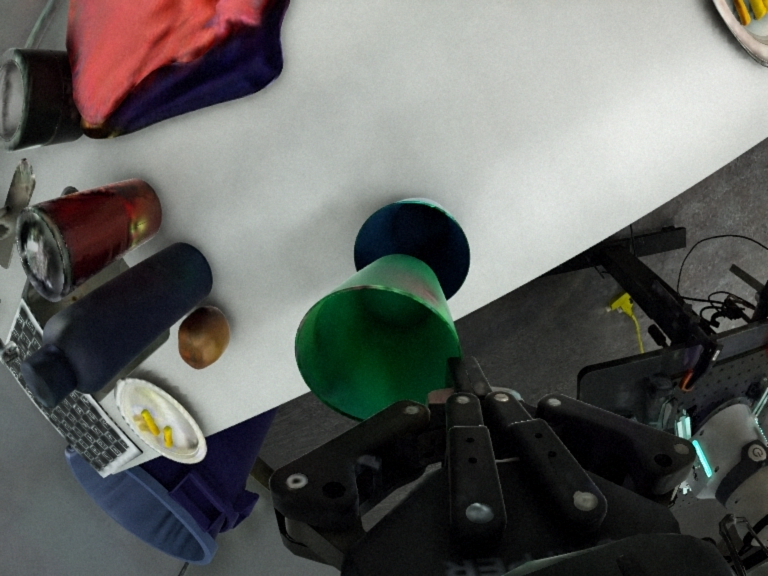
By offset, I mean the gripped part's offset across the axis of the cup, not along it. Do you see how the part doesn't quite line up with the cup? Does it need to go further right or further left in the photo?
It needs to go further right.
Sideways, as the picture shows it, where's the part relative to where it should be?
Too far left
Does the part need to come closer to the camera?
Yes.
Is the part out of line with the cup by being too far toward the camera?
No
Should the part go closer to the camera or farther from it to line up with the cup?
Closer
